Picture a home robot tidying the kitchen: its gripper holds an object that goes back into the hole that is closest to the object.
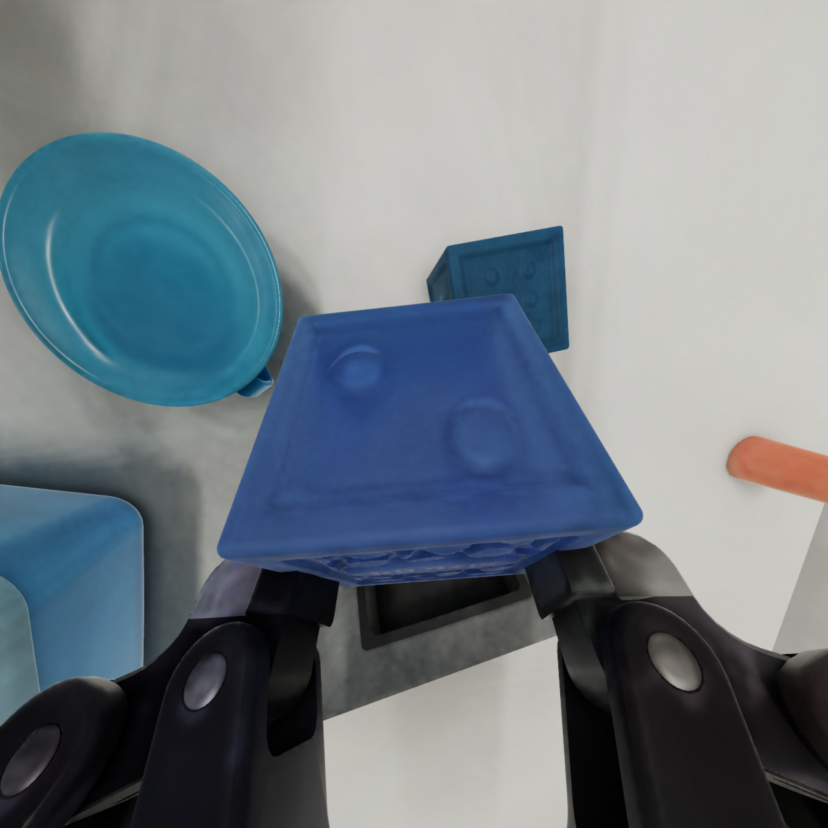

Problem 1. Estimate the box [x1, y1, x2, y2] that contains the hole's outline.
[354, 461, 521, 640]

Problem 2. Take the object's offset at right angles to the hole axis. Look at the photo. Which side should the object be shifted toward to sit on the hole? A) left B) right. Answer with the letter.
A

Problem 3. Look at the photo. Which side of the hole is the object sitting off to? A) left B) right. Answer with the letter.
B

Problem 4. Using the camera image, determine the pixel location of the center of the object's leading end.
[426, 489]

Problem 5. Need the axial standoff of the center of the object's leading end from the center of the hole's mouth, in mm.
28.9 mm

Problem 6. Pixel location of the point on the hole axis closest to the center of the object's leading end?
[419, 502]

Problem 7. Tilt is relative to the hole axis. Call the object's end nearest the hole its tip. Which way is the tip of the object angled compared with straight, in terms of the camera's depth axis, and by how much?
Away from the camera, 6°

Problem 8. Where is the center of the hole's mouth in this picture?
[425, 532]

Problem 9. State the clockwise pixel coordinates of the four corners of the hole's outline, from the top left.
[354, 491], [462, 461], [521, 588], [369, 640]

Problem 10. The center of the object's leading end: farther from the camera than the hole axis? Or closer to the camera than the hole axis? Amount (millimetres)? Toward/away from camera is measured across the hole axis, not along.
Farther, 4.1 mm

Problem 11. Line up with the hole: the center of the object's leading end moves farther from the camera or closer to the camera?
Closer

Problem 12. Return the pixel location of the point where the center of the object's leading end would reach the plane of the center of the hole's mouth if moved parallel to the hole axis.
[430, 521]

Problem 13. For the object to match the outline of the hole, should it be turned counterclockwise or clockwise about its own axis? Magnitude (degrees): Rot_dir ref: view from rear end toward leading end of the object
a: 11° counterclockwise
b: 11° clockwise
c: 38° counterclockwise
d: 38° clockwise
a
